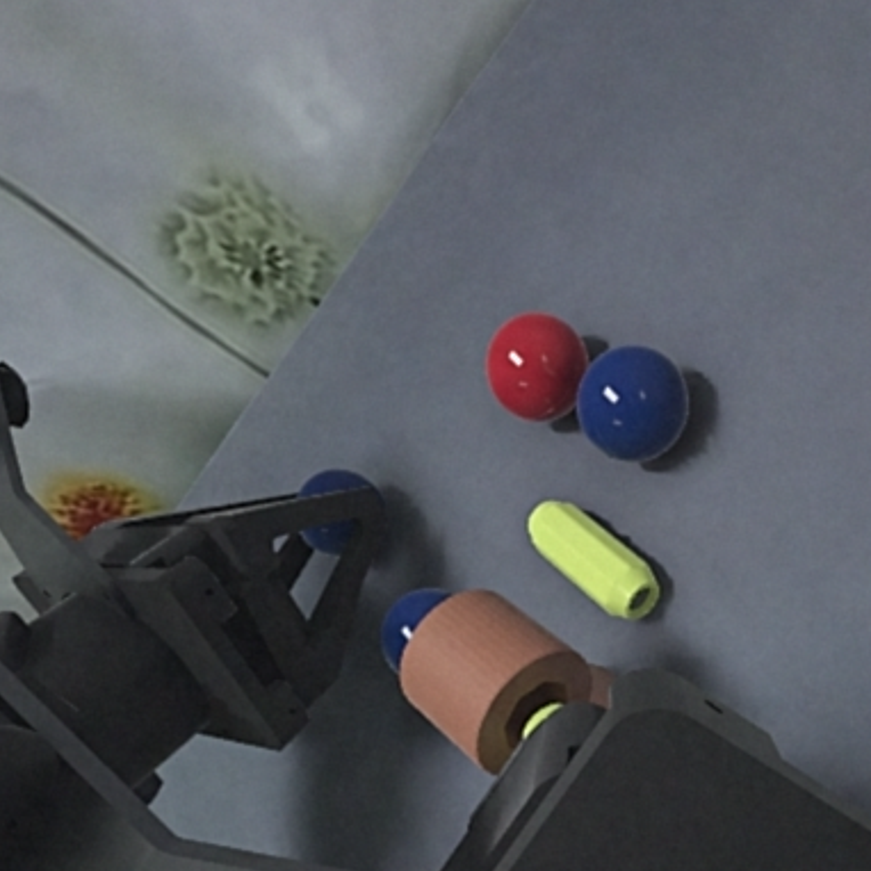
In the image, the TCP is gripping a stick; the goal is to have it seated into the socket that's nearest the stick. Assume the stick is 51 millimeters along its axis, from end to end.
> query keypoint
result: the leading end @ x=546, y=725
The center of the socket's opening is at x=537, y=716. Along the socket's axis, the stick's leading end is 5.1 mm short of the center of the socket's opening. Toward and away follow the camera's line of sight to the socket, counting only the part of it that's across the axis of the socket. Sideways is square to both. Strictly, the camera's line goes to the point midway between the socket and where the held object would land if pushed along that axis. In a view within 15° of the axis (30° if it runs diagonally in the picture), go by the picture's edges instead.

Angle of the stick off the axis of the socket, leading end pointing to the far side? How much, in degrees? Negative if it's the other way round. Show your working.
Leading end at x=546, y=725
10 mm back along its center line: x=569, y=751
If it were straight, that would be at x=573, y=748
The difference has a component of 0.6 px to the near side
At about 2.18 px/mm, that's 0.6 / 2.18 = 0.3 mm
Its back end leans asin(0.3 / 10) = 2° that way, so its leading end points to the far side
So: 2
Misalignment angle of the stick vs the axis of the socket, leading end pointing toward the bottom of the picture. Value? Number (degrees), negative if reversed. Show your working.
Leading end at x=546, y=725
10 mm back along its center line: x=569, y=751
If it were straight, that would be at x=573, y=748
The difference has a component of 4.8 px toward the bottom of the picture
At about 4.22 px/mm, that's 4.8 / 4.22 = 1.1 mm
Its back end leans asin(1.1 / 10) = 6° that way, so its leading end points toward the top of the picture
So: -6
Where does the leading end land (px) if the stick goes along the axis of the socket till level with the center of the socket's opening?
x=533, y=714
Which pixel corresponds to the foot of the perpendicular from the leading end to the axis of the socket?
x=550, y=727
